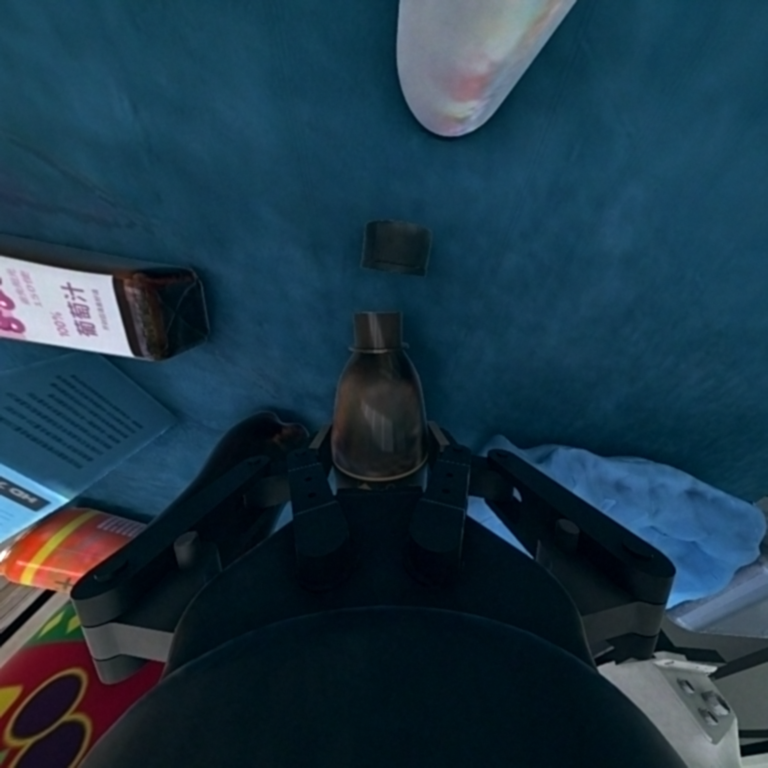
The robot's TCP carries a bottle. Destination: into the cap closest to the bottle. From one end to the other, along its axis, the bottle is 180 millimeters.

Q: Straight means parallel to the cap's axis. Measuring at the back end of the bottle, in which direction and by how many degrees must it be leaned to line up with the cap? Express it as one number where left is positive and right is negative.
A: +9°

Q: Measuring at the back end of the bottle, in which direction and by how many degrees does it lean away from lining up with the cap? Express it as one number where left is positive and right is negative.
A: -9°

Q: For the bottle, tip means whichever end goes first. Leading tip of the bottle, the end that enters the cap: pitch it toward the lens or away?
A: Toward the lens

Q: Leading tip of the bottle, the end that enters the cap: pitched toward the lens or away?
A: Away
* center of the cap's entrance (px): [393, 272]
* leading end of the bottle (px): [377, 312]
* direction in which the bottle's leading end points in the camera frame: [-0.02, -0.95, -0.31]
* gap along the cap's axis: 19.4 mm
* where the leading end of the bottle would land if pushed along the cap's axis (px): [382, 270]
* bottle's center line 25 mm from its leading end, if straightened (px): [372, 357]
